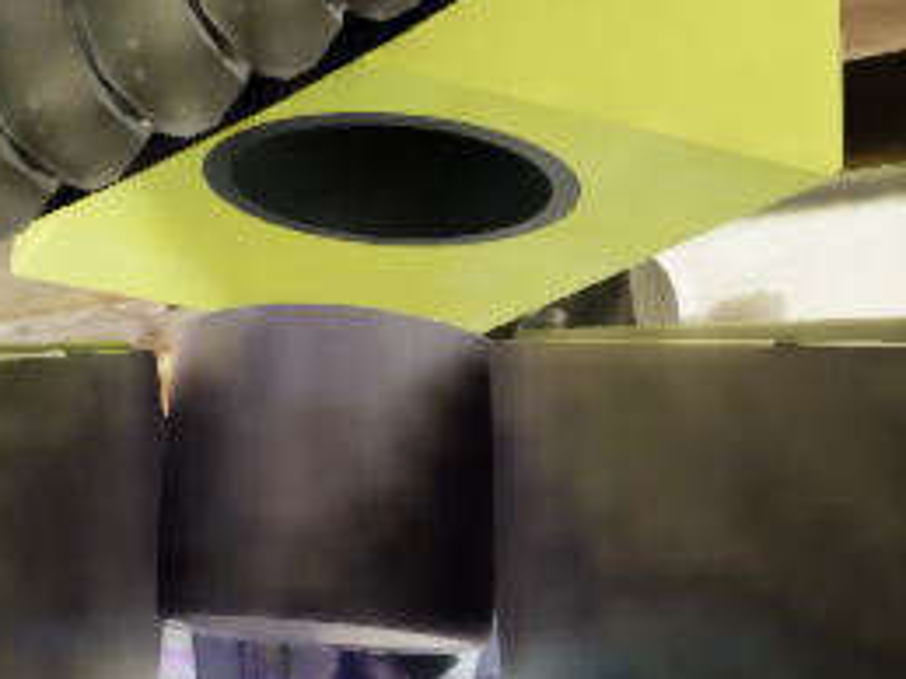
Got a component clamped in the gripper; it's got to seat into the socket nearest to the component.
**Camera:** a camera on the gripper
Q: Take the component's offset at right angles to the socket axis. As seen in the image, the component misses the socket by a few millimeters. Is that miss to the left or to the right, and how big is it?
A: To the left, 2.0 mm
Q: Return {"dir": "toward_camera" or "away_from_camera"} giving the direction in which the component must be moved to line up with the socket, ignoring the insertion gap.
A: {"dir": "away_from_camera"}
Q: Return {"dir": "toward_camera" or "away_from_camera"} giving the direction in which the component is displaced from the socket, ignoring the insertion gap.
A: {"dir": "toward_camera"}
